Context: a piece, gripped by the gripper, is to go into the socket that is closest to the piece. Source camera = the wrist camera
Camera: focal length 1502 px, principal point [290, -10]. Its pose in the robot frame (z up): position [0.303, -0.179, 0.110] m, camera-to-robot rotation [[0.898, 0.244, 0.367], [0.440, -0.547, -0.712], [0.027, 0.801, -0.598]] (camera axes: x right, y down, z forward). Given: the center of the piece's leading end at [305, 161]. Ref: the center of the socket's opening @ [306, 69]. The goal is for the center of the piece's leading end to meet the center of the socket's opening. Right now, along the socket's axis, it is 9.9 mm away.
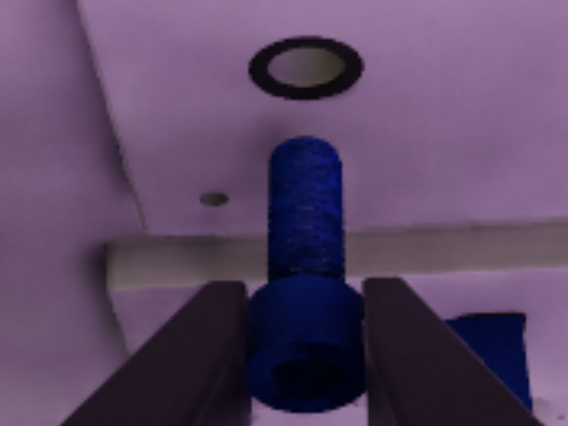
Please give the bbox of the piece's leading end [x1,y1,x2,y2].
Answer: [268, 135, 342, 185]

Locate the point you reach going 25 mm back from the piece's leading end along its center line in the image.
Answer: [306, 350]

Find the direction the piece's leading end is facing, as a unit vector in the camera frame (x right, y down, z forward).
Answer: [0.00, -0.66, 0.75]

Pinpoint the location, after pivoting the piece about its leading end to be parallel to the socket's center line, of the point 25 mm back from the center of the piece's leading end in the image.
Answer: [313, 375]

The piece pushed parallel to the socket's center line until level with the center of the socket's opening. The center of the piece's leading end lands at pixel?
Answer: [302, 86]

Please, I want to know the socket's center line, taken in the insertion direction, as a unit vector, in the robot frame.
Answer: [0.00, 0.00, -1.00]

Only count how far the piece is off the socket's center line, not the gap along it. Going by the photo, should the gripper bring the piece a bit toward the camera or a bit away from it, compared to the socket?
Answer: A bit toward the camera, 3.5 mm.

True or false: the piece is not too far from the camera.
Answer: False

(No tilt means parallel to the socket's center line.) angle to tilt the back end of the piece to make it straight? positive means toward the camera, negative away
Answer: -12°

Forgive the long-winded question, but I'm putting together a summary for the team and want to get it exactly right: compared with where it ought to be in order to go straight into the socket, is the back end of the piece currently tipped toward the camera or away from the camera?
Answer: Toward

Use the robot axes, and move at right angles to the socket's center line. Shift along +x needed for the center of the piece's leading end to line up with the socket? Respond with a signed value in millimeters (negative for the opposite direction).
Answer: -1.2

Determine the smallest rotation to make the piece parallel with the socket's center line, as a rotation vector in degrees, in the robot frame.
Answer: [10, 7, 0]
